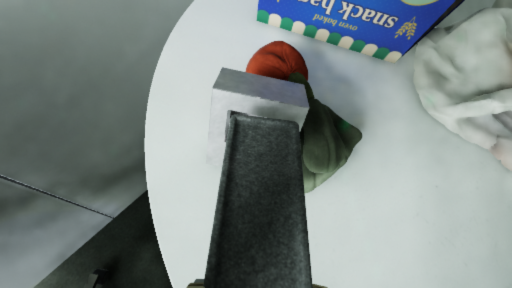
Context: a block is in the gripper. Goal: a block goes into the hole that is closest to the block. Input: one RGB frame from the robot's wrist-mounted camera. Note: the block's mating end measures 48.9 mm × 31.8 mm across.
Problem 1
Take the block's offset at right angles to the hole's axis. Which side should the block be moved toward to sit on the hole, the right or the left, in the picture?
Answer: left
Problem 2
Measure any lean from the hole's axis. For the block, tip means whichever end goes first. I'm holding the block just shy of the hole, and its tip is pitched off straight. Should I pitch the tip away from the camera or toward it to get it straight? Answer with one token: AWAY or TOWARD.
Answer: AWAY
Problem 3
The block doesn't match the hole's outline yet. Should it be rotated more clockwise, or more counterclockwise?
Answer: It should be rotated more clockwise.
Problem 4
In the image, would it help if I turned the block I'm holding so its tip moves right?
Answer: Yes
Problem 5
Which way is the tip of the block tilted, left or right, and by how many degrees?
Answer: Left, 2 degrees
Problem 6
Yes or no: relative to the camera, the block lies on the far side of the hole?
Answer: No
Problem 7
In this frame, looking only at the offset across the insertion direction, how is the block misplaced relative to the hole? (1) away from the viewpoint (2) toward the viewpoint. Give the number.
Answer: 2
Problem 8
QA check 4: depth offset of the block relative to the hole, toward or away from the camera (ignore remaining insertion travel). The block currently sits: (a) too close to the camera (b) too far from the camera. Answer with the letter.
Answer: a
